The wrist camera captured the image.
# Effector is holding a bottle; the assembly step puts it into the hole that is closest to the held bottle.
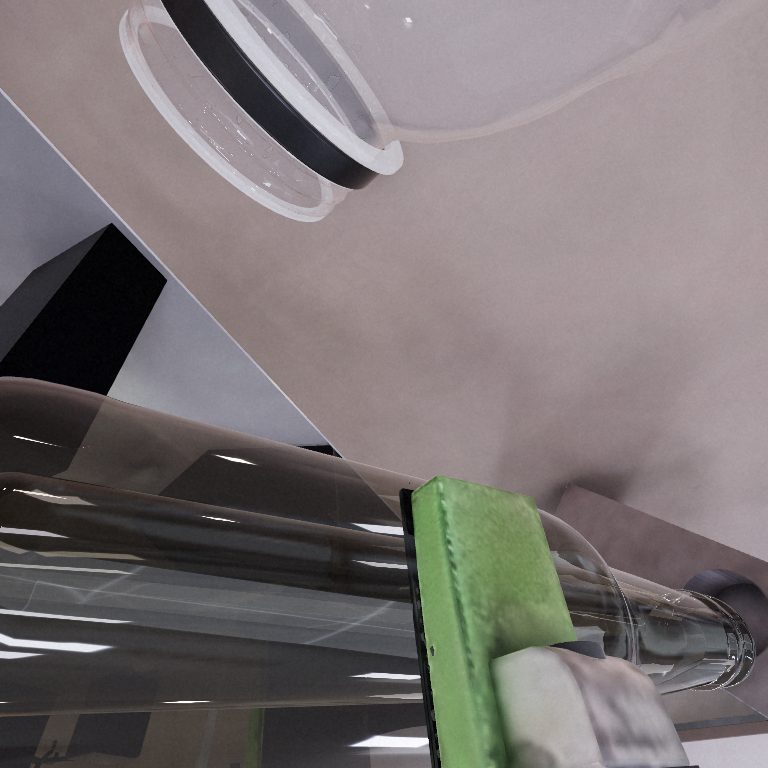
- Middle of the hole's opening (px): (722, 613)
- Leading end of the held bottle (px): (710, 639)
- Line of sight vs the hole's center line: 25°
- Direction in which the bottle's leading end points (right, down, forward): [0.81, 0.30, 0.50]
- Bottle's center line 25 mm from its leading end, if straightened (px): (666, 622)
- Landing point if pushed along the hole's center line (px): (717, 642)
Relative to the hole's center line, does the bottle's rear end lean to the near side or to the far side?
Near side
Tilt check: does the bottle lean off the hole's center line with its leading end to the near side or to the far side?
Far side
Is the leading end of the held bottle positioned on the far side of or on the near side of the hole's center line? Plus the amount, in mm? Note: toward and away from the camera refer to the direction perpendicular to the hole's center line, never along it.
Near side, 0.5 mm
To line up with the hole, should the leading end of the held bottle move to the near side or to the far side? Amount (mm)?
Far side, 0.5 mm
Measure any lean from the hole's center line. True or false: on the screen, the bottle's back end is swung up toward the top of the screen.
False
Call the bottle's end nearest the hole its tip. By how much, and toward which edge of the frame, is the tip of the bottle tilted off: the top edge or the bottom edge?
8° toward the top edge
